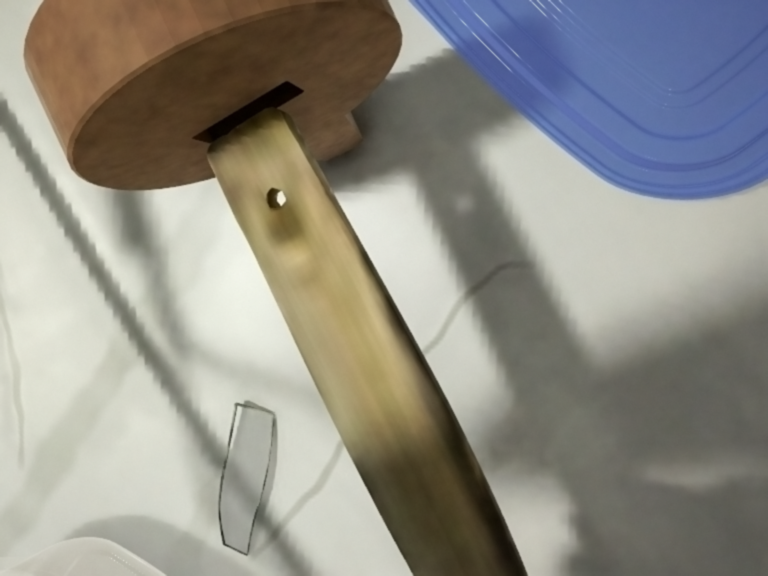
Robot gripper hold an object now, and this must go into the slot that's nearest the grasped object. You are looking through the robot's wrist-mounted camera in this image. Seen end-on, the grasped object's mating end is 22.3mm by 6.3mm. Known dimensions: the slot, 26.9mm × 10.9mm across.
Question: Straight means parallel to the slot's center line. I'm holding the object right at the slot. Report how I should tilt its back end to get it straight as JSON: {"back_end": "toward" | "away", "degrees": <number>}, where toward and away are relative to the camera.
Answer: {"back_end": "toward", "degrees": 2}
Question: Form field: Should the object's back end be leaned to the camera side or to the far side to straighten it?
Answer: The back end should be leaned 2° to the camera side.
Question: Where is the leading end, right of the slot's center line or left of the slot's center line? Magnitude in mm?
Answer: Left, 2.0 mm
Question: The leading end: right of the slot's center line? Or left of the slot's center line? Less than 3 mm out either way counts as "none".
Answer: none
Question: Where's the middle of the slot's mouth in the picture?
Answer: (248, 114)
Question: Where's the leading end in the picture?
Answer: (244, 125)
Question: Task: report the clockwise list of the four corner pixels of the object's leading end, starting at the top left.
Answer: (203, 143), (273, 102), (284, 107), (216, 146)
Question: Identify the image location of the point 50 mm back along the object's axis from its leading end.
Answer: (334, 317)
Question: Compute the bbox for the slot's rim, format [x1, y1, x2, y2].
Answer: [190, 80, 305, 144]
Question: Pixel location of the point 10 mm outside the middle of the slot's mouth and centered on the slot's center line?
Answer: (266, 153)
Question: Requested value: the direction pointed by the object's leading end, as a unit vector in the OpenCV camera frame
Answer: [-0.42, -0.91, -0.02]
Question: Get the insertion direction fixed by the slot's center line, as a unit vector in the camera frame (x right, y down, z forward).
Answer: [-0.42, -0.91, 0.00]
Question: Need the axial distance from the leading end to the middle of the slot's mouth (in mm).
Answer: 1.8 mm
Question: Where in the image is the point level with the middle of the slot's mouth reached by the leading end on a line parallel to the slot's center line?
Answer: (240, 118)
